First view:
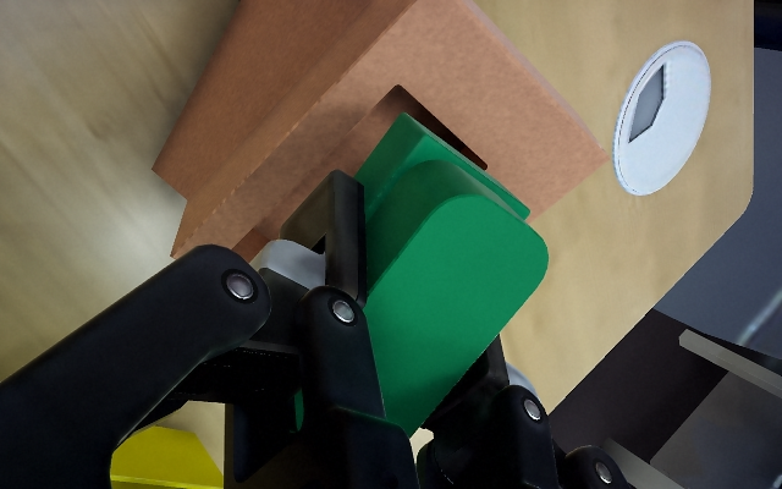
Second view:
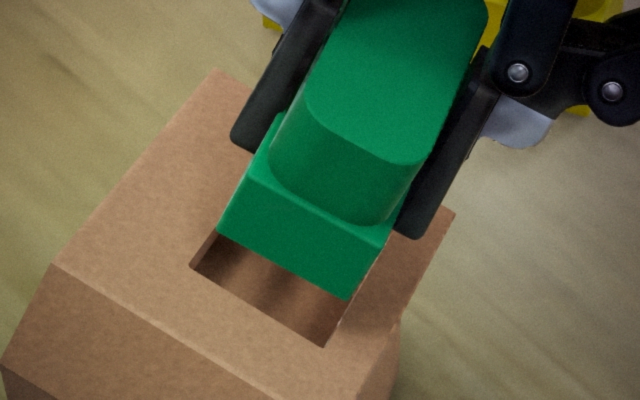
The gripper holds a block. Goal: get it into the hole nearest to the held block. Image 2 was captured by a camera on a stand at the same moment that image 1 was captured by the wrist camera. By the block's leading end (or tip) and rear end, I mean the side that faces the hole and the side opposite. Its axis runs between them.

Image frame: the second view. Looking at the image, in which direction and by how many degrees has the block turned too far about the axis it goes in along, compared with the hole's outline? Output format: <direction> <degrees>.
counterclockwise 5
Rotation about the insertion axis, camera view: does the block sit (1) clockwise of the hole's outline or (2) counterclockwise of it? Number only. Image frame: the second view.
2
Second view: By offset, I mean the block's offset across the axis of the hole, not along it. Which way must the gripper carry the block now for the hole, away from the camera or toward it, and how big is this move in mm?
Away from the camera, 2.3 mm.
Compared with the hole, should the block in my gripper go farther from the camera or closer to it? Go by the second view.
It should go farther from the camera.
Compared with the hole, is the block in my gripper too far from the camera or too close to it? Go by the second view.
It's too close to the camera.
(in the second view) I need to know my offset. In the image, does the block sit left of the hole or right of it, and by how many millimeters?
Left of it, 2.6 mm
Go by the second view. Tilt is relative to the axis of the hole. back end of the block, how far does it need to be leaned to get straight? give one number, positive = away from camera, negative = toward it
+13°
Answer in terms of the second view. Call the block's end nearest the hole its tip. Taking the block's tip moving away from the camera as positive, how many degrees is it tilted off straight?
13°
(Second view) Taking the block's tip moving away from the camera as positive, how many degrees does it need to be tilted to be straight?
-13°
